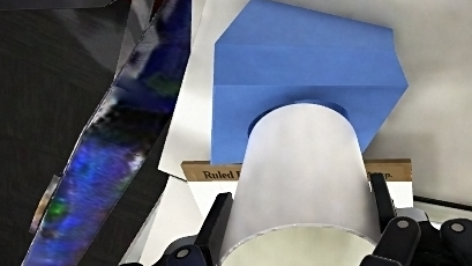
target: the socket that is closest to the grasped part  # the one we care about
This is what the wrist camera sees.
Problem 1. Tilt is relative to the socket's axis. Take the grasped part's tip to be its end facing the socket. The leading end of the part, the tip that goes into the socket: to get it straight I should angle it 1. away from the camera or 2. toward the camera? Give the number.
2

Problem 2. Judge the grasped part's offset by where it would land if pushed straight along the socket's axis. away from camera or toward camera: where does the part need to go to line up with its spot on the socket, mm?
away from camera, 16 mm

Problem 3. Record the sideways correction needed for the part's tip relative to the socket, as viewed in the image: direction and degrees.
Left, 6°

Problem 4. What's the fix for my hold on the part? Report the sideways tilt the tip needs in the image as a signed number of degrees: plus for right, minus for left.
-6°
